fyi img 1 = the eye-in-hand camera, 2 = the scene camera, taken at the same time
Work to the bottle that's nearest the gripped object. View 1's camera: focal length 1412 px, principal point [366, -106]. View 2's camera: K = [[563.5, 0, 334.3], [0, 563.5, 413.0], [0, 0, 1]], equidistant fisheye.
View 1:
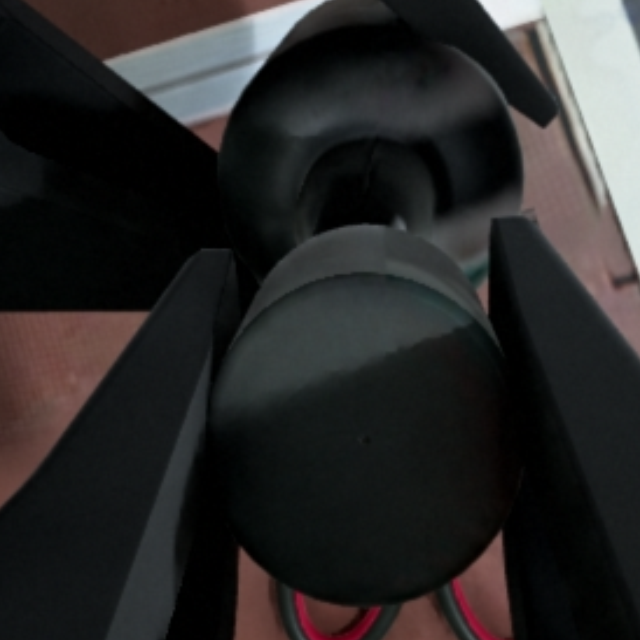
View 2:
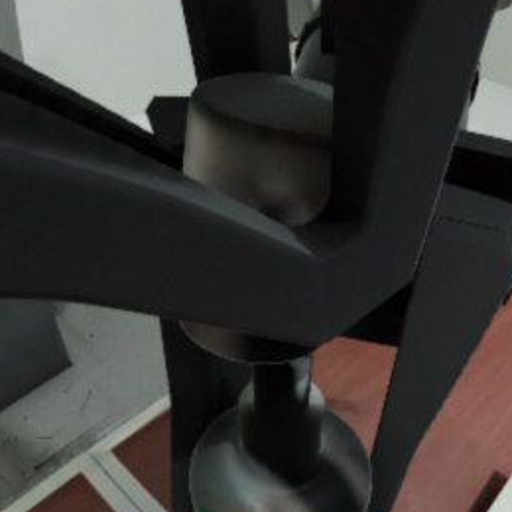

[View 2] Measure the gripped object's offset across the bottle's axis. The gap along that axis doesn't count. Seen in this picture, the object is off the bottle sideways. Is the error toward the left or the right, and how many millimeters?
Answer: Toward the left, 3.6 mm

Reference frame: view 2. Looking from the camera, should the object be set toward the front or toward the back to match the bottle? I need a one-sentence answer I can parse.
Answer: It should be set toward the back.

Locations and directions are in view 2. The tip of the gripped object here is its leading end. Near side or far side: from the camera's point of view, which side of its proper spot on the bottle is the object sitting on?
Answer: Near side

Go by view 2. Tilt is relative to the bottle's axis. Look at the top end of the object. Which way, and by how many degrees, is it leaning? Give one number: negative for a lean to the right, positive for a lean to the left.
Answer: -9°
